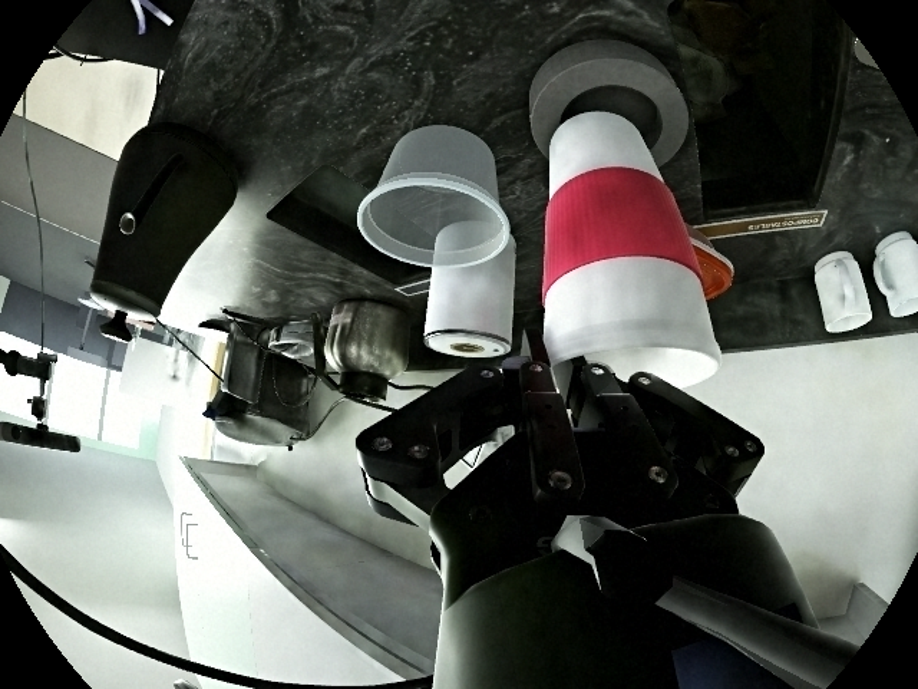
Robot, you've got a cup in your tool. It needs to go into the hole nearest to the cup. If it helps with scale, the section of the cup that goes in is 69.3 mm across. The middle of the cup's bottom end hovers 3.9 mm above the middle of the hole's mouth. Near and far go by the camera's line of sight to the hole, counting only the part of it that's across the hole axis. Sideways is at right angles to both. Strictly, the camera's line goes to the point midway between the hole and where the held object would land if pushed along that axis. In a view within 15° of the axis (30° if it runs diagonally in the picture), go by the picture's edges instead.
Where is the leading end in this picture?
(597, 149)
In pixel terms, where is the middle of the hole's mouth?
(611, 128)
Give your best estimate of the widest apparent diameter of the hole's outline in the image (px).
103
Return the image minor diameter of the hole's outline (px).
79
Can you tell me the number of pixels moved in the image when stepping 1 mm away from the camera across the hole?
1.1
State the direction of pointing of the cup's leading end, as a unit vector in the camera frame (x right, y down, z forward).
[0.10, -0.94, 0.33]
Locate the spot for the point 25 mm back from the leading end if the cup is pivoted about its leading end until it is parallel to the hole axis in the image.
(602, 174)
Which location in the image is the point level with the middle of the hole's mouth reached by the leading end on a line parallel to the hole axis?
(596, 146)
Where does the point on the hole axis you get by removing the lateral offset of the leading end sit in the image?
(612, 131)
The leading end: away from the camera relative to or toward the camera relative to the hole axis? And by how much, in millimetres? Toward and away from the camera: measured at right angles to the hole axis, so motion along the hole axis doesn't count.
14.7 mm away
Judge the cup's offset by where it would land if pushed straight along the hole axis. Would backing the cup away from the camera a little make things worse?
Yes
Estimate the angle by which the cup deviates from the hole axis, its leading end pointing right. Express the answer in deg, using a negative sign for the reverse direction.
-2
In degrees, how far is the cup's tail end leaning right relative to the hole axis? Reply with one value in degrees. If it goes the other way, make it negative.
2
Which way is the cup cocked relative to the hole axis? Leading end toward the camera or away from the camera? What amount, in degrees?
4 deg away
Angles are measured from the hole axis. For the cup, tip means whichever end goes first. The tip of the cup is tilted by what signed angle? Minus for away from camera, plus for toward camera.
-4°
